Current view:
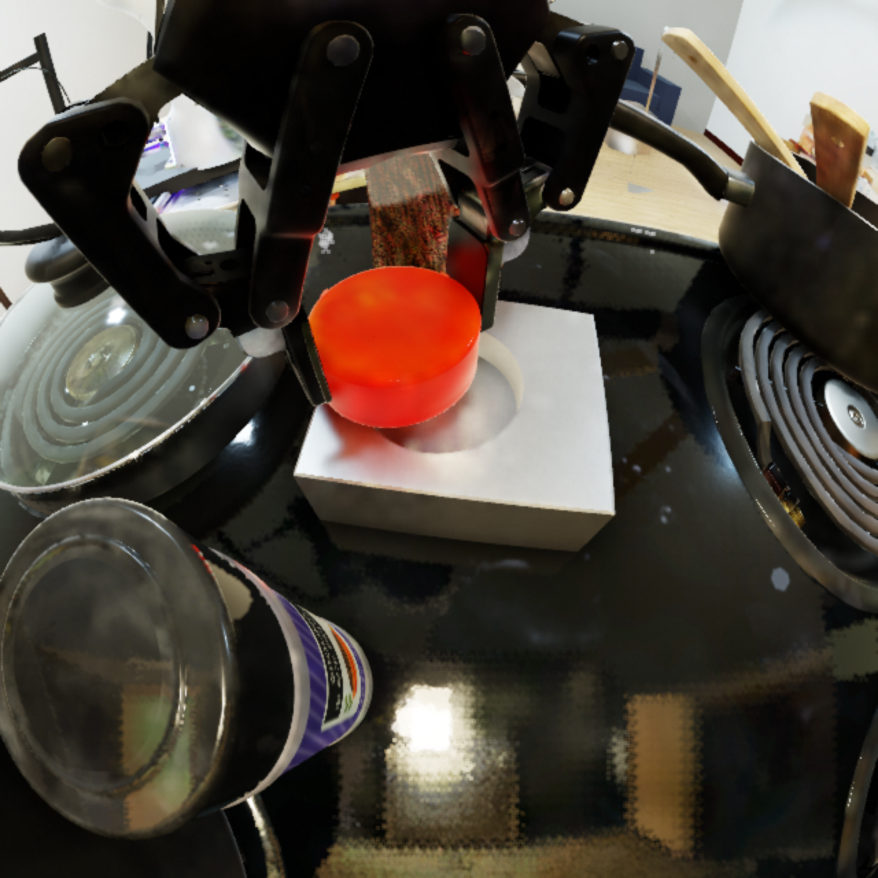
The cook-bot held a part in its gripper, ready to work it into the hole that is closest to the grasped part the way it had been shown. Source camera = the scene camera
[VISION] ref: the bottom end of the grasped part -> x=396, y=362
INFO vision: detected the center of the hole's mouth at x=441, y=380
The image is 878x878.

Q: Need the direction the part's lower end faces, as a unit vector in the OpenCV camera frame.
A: [-0.01, 0.53, 0.85]

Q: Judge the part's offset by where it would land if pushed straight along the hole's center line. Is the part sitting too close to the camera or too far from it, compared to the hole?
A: Too far

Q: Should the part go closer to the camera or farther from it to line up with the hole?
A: Closer

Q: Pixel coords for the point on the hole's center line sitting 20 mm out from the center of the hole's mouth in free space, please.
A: x=442, y=338

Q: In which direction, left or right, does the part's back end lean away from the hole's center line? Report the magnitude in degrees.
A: 0.6° left

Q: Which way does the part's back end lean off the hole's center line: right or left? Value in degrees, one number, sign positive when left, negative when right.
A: 0.6

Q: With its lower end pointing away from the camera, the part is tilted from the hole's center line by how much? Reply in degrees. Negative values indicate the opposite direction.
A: -0.3

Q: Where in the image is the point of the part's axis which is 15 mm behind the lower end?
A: x=393, y=331

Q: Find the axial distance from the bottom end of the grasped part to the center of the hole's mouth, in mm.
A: 0.9

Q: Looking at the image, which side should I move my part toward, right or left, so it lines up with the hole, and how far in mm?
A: Right, 15.1 mm

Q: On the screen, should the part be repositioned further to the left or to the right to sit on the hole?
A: It should be repositioned further to the right.

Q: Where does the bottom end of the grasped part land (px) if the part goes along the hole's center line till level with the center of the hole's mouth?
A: x=396, y=364

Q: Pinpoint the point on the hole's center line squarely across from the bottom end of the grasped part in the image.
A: x=441, y=378
